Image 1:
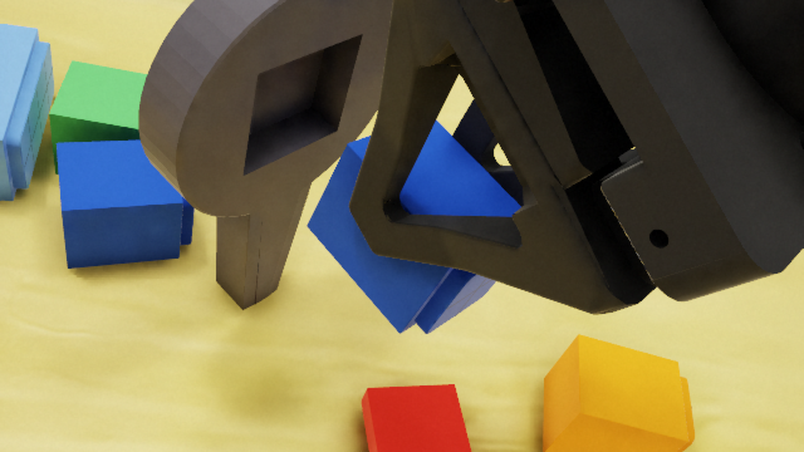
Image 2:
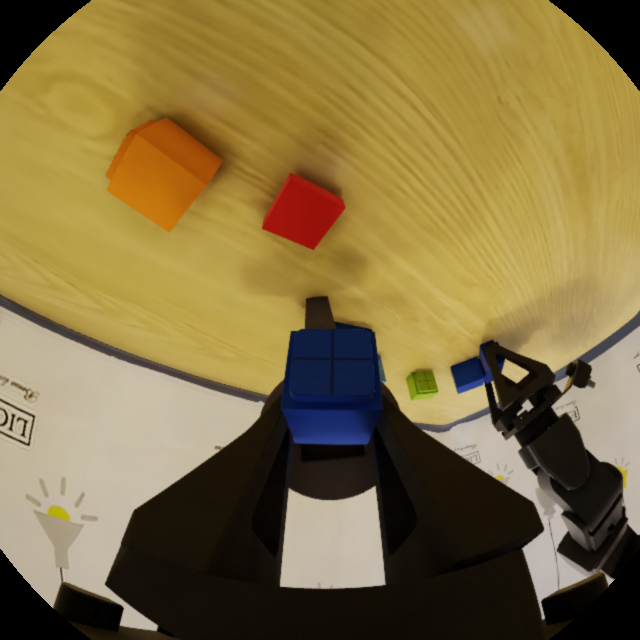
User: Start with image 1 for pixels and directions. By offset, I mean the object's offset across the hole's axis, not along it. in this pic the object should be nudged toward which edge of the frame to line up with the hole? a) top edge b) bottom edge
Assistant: a
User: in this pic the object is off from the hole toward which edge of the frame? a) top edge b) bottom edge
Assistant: b
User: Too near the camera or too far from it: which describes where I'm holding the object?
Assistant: Too near the camera.
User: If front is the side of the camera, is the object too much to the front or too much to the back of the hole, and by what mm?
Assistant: Too much to the front, 0.9 mm.
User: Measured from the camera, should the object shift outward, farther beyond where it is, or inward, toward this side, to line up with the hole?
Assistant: Outward
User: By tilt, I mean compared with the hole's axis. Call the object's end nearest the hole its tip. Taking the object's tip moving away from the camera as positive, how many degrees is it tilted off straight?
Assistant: -3°
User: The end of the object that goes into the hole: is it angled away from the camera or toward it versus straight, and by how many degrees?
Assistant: Toward the camera, 3°
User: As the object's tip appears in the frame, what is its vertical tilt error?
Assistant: Tip tilted up
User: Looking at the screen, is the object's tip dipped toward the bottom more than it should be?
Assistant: No
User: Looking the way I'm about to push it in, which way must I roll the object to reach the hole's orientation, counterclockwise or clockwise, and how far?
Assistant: Counterclockwise, 7°.
